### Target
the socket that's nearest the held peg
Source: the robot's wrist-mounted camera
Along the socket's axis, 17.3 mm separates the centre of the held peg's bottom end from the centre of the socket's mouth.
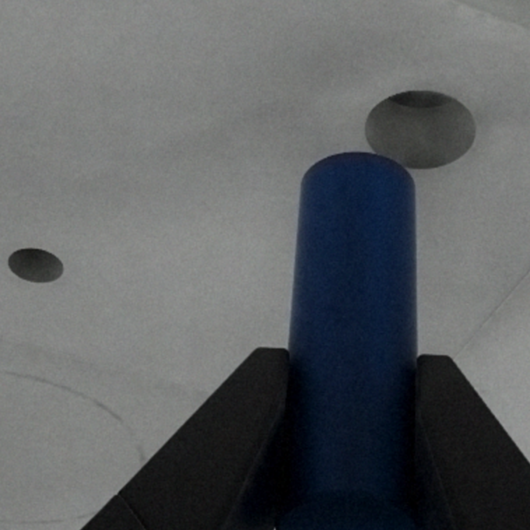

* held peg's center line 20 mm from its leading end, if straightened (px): (350, 305)
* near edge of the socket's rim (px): (422, 91)
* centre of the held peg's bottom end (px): (358, 188)
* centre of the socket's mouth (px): (420, 131)
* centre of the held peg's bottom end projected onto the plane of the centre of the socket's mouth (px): (363, 101)

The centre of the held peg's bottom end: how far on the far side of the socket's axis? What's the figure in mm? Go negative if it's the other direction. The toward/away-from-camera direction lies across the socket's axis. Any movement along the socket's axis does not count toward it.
-5.8

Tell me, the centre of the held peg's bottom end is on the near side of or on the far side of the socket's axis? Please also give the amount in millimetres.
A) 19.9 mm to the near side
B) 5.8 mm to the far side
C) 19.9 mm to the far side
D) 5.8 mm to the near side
D
